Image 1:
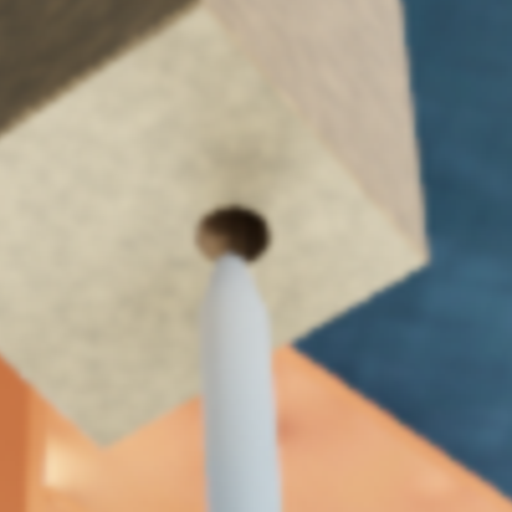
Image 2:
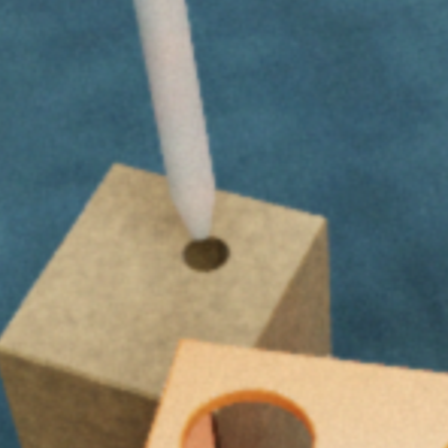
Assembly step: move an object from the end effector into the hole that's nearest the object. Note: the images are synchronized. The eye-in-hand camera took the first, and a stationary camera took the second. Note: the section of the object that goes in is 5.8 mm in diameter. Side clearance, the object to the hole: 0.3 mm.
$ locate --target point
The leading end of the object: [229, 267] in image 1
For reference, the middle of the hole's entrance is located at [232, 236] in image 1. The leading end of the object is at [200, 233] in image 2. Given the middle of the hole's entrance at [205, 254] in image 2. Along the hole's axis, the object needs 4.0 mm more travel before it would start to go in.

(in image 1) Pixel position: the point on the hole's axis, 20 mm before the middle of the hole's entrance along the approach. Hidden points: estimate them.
[242, 405]
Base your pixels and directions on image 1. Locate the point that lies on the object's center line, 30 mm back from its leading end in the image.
[243, 502]
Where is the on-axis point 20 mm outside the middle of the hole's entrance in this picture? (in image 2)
[193, 144]
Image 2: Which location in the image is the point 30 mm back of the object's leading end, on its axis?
[166, 42]
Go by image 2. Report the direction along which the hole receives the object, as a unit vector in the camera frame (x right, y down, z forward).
[0.14, 0.57, 0.81]
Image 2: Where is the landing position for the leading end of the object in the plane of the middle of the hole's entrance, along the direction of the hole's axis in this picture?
[202, 254]
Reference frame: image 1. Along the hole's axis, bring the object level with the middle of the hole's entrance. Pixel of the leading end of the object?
[228, 234]
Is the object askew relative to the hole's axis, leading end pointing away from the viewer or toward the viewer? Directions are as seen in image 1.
away
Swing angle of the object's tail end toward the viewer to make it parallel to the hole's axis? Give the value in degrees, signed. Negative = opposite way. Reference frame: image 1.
-6
